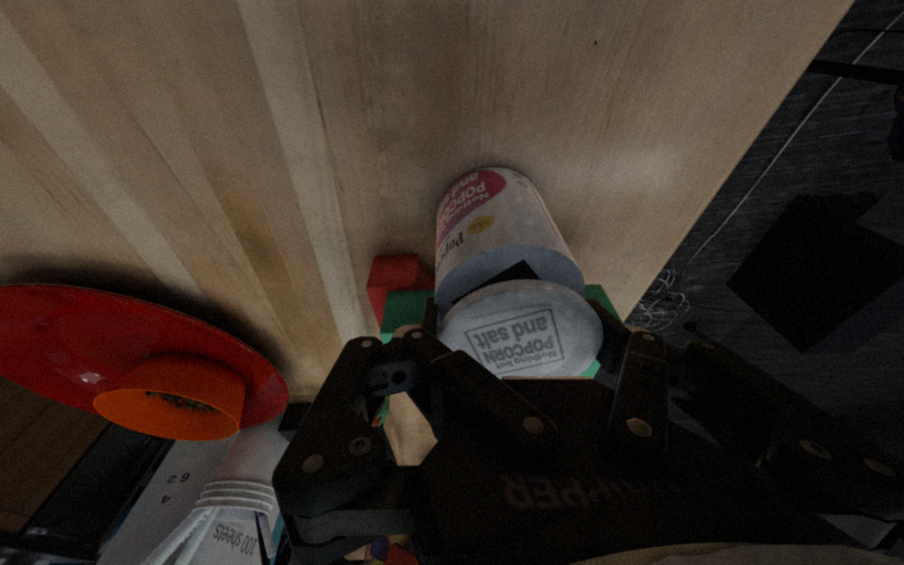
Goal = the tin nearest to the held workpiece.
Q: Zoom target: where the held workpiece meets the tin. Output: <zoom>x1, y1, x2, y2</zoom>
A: <zoom>360, 140, 670, 450</zoom>
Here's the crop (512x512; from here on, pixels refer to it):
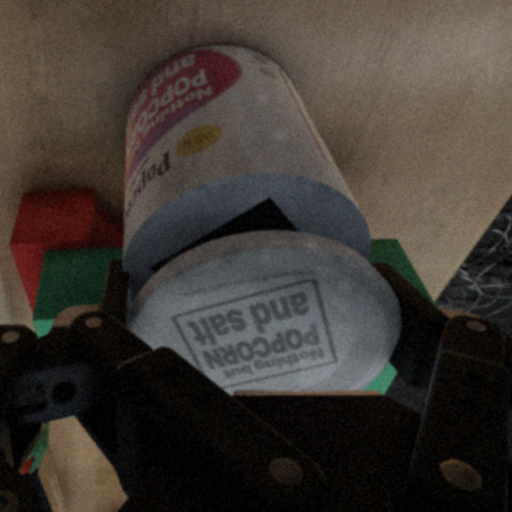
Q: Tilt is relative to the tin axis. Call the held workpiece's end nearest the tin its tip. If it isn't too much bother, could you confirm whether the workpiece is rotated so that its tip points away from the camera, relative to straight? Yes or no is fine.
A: Yes
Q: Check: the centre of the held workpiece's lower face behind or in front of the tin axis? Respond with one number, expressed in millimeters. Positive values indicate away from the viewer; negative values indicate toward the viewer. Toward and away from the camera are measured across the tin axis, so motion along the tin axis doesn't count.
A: +12.9
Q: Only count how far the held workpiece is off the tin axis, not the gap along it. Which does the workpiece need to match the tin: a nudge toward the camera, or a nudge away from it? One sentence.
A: It needs a nudge toward the camera.
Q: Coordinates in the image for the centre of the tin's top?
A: (245, 273)
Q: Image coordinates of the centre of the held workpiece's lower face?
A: (255, 333)
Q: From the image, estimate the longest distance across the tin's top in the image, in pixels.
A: 251 px
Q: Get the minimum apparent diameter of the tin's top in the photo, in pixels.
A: 169 px
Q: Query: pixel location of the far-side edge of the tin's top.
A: (260, 342)
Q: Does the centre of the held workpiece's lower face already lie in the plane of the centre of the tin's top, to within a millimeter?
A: No
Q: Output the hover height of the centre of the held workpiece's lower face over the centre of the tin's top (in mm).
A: 12.9 mm
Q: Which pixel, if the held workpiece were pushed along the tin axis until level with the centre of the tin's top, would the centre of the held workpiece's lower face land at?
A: (248, 299)
